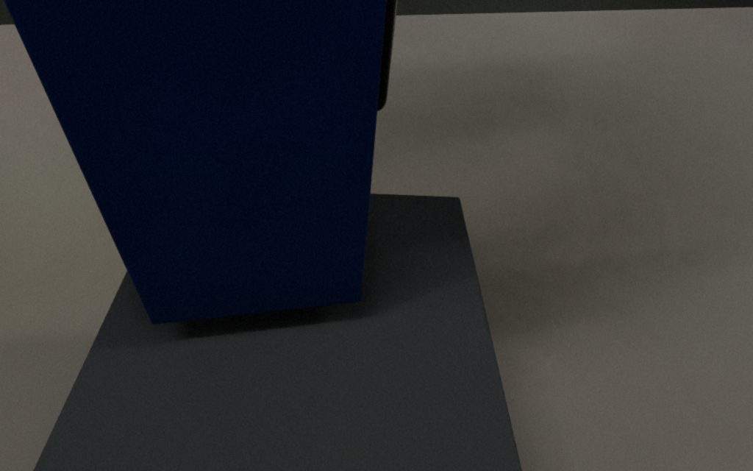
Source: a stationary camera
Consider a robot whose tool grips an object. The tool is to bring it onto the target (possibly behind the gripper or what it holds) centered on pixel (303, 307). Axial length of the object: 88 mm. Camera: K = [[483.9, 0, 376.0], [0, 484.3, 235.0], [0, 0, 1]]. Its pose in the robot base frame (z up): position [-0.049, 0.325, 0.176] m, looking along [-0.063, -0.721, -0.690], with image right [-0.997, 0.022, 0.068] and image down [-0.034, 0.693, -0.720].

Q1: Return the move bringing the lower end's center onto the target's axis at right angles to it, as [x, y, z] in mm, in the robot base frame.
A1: [-11.8, 13.2, 0.0]

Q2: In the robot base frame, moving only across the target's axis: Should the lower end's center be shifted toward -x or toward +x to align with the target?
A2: -x

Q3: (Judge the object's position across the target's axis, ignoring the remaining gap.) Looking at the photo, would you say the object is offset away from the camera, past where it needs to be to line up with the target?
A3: Yes

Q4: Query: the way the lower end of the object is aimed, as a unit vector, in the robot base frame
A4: [0.00, -0.03, -1.00]

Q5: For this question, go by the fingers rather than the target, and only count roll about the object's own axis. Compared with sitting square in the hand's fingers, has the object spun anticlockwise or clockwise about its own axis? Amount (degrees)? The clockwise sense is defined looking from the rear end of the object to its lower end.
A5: 9.2° anticlockwise

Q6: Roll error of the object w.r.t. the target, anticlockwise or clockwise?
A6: Anticlockwise

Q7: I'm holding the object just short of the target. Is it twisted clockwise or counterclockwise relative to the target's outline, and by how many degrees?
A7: Counterclockwise, 9.6 degrees.

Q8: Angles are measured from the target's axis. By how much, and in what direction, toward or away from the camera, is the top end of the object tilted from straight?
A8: 1.9° toward the camera

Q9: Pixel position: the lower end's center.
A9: (258, 239)

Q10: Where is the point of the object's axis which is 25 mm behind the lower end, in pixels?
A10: (246, 157)

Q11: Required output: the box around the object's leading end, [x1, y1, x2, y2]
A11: [150, 177, 361, 325]

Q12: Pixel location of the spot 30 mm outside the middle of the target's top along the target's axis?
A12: (297, 213)

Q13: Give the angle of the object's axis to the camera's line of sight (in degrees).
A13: 44.2

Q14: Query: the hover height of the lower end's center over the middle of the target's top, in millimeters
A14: 9

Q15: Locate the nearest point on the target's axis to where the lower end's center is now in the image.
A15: (301, 282)

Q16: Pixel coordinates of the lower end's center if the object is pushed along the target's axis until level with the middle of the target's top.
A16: (261, 265)
